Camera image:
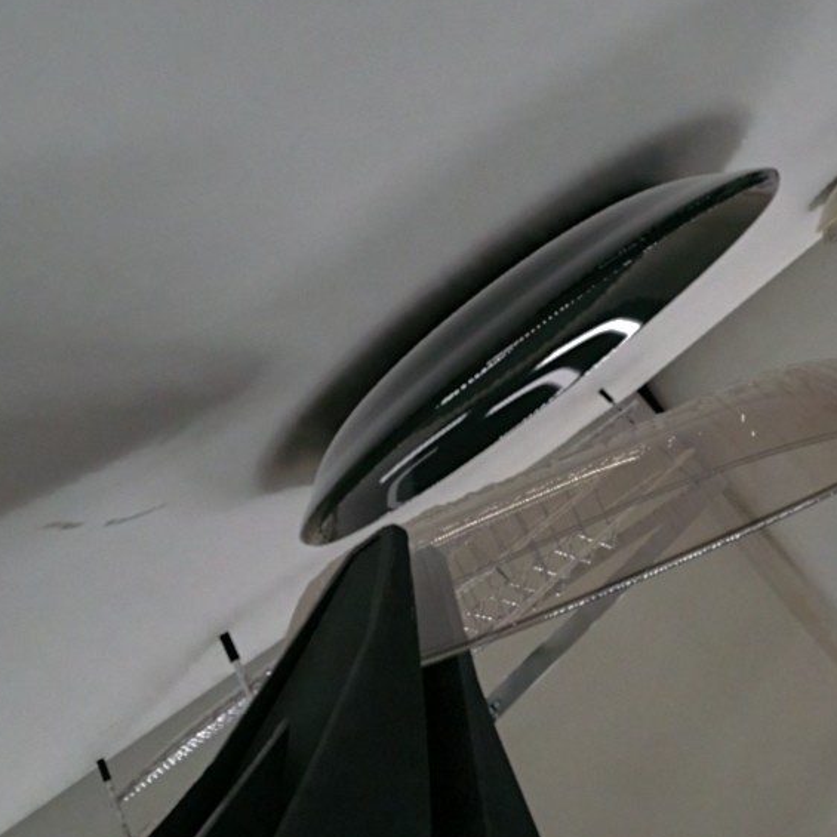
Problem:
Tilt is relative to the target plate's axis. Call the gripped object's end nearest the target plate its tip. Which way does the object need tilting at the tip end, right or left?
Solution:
Left
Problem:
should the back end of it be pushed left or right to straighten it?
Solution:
right
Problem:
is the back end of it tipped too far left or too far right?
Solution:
left
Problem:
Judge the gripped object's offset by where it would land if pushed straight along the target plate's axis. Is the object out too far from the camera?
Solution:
No
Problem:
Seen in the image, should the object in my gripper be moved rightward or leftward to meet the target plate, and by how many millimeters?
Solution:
Rightward, 10 mm
